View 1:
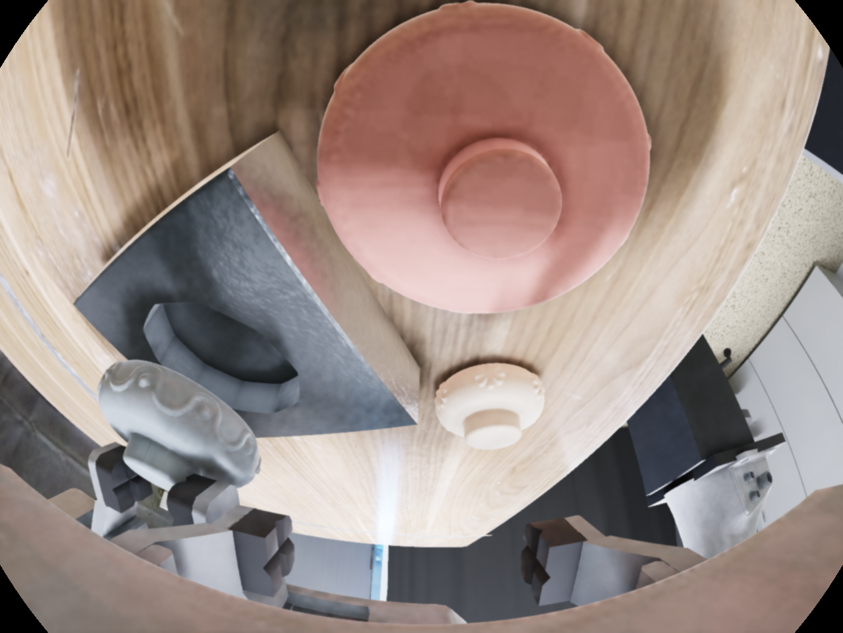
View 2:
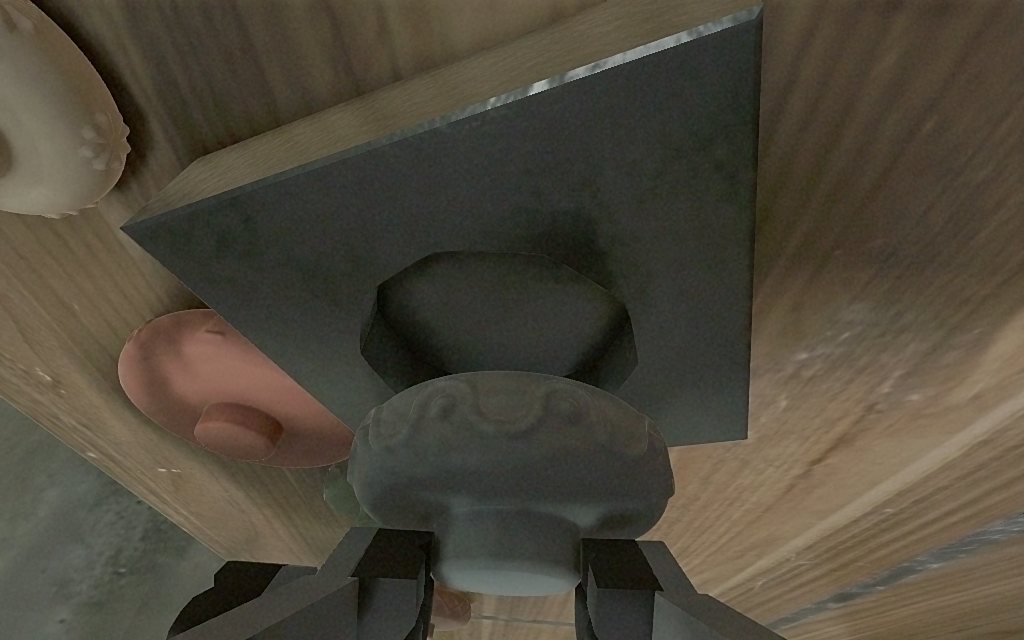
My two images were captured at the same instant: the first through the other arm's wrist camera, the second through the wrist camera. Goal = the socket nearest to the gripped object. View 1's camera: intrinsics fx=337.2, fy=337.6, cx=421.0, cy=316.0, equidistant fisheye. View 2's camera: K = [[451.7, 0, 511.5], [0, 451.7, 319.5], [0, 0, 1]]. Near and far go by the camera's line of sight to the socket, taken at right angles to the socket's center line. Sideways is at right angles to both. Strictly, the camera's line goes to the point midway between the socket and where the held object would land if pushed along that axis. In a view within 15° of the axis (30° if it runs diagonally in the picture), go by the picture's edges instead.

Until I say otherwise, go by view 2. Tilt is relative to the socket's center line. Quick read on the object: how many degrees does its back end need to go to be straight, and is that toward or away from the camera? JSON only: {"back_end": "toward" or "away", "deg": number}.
{"back_end": "toward", "deg": 4}
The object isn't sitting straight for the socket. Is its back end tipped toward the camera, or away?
Away
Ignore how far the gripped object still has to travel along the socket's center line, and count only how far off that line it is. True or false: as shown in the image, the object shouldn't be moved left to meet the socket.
False
